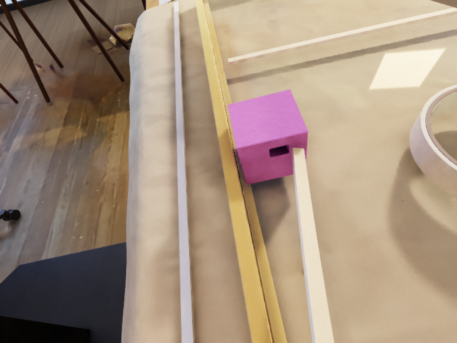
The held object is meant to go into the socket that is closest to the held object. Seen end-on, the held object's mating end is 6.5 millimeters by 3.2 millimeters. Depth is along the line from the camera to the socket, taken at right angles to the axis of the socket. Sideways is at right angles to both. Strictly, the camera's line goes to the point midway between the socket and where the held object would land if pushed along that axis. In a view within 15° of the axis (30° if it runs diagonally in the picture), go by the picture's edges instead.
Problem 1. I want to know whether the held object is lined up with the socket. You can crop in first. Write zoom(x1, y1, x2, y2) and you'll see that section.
zoom(250, 110, 350, 210)
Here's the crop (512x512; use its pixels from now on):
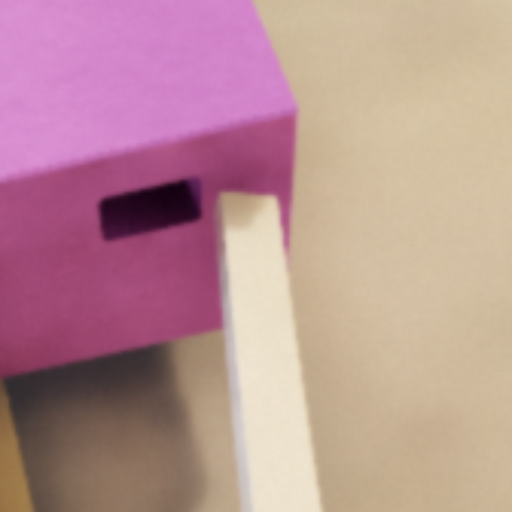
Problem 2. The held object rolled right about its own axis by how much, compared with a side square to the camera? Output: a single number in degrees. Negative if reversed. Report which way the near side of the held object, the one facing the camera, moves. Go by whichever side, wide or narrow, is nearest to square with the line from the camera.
+20
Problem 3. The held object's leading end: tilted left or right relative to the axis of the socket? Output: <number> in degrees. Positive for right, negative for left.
+8
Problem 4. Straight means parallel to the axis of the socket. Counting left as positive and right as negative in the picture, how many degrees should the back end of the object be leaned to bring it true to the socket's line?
-8°
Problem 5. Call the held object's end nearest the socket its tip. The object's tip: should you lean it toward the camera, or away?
toward
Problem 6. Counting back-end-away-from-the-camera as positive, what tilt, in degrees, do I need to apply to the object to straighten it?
10 degrees
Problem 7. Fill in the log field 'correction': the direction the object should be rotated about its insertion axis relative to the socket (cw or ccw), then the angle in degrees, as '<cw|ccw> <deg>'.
ccw 14
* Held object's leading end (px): (245, 204)
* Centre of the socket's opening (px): (150, 209)
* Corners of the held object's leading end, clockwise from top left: (219, 191), (278, 195), (270, 218), (212, 214)
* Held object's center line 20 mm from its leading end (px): (270, 352)
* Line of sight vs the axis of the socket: 52°
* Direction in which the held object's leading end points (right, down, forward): [0.06, -0.73, 0.68]
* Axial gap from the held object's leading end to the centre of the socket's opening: 3.4 mm
